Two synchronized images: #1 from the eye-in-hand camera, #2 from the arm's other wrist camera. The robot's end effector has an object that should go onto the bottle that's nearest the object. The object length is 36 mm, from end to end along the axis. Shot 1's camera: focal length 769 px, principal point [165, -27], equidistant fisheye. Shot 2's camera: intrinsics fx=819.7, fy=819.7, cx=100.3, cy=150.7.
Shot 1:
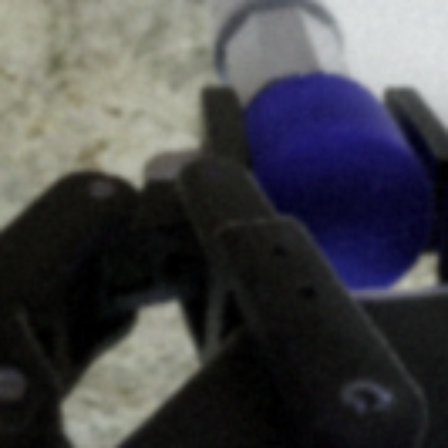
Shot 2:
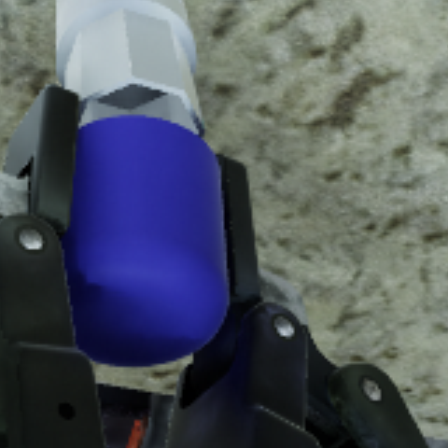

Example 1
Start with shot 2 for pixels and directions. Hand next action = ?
Tilt the object's tail end 5° right and 10° towards the camera, pivoting on its leading end. Move the object 1.7 mm right and 1.7 mm towards the camera. Then guide it straight on.
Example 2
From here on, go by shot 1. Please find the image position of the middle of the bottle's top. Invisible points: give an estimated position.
[299, 127]
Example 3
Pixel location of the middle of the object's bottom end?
[312, 151]
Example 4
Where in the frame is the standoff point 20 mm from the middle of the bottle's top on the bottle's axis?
[315, 181]
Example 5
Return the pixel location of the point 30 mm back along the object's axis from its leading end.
[340, 223]
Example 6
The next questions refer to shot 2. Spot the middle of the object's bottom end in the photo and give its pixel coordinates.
[132, 179]
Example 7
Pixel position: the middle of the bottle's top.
[135, 137]
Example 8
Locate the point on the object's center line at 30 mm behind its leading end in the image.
[130, 301]
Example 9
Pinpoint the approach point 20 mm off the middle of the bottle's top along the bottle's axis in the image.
[142, 194]
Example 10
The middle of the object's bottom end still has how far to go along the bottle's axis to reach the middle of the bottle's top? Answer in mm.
12.6 mm
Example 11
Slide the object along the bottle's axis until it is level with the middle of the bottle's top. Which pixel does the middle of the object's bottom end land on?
[128, 144]
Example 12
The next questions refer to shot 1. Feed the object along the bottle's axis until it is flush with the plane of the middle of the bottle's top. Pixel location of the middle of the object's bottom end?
[302, 119]
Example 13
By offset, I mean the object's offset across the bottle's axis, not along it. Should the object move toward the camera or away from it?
away
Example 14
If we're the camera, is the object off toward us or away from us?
toward us
